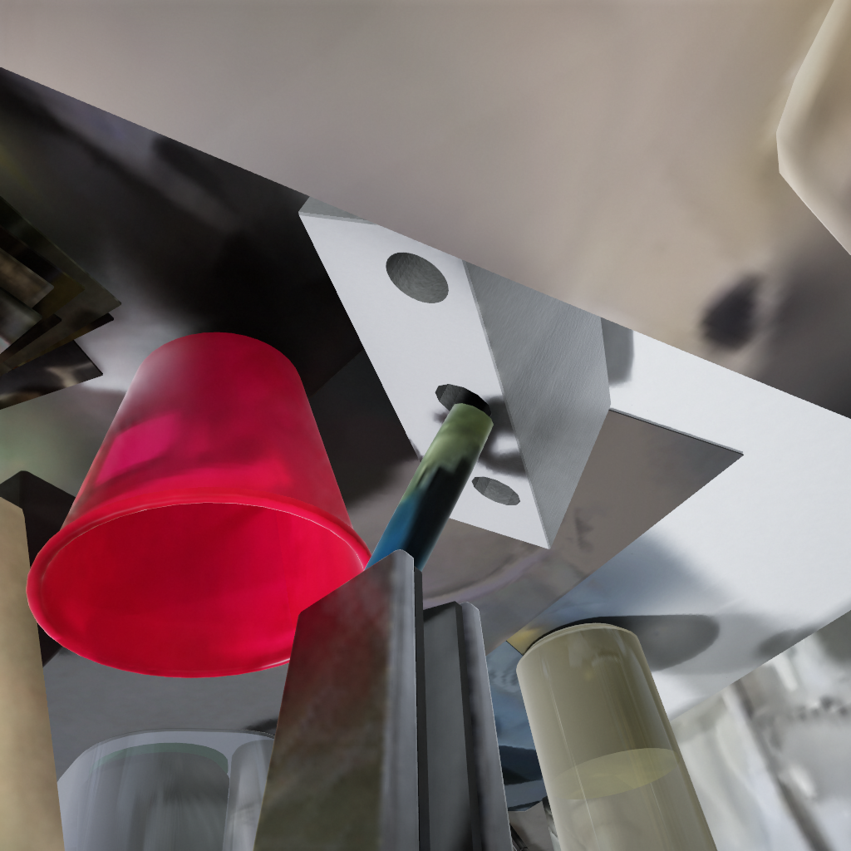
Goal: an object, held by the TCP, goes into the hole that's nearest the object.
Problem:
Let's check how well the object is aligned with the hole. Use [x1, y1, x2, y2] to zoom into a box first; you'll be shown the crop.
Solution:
[370, 340, 610, 580]
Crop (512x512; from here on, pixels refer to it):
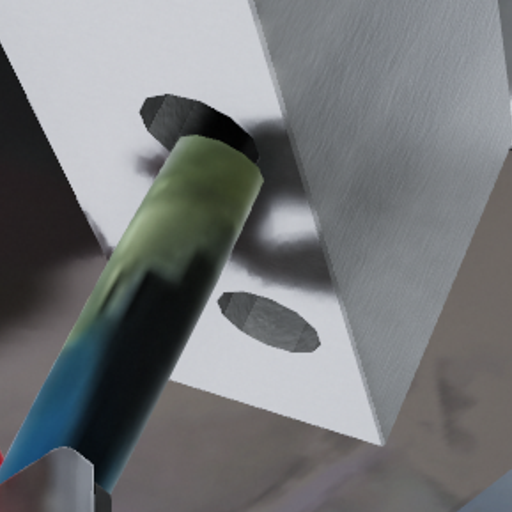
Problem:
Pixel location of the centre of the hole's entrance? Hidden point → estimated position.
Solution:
x=199, y=135
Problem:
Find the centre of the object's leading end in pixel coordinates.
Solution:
x=219, y=162
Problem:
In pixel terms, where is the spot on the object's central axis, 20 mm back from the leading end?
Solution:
x=131, y=331
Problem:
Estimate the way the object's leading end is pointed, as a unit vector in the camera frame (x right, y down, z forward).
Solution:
[0.44, -0.81, 0.39]
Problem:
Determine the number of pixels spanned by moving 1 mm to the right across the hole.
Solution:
10.0
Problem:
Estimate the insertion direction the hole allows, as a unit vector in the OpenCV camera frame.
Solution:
[0.43, -0.79, 0.44]
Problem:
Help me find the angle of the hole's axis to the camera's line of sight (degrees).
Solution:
61
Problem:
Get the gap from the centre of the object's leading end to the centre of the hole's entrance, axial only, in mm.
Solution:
1.5
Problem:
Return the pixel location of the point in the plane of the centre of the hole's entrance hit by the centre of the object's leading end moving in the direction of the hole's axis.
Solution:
x=225, y=150
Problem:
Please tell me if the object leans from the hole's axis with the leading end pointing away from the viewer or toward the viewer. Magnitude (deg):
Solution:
3° toward
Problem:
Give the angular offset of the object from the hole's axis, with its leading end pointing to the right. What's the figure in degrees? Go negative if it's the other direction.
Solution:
0
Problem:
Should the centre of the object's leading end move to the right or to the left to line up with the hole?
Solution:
left
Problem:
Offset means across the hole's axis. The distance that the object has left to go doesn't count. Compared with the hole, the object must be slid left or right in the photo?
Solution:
Left
